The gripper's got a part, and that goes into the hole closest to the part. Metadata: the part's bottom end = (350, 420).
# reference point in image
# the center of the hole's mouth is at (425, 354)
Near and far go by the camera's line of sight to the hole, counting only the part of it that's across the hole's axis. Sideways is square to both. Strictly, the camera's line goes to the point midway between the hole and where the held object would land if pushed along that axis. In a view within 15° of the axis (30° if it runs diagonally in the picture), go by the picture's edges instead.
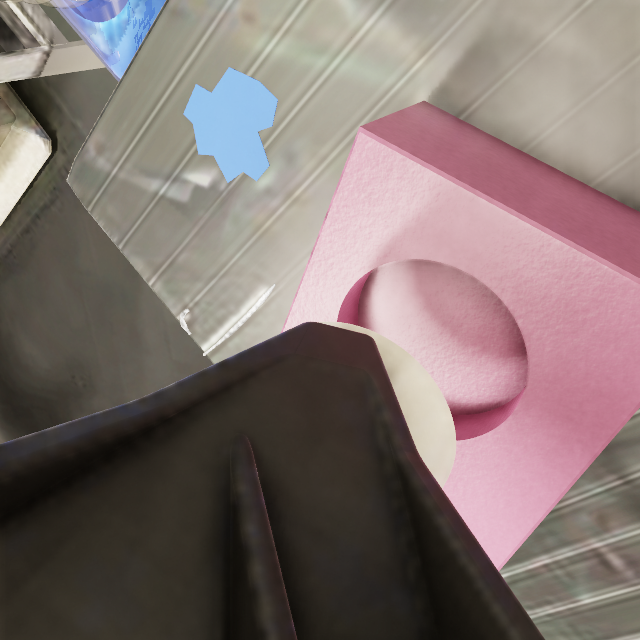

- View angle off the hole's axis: 33.9 degrees
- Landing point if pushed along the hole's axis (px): (404, 356)
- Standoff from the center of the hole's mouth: 26.8 mm

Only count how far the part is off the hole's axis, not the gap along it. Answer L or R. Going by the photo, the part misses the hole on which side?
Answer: L

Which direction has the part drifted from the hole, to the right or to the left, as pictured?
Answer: It has drifted to the left.

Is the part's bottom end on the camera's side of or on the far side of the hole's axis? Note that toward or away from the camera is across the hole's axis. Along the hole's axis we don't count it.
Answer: Far side
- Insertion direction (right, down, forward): [0.47, -0.40, 0.79]
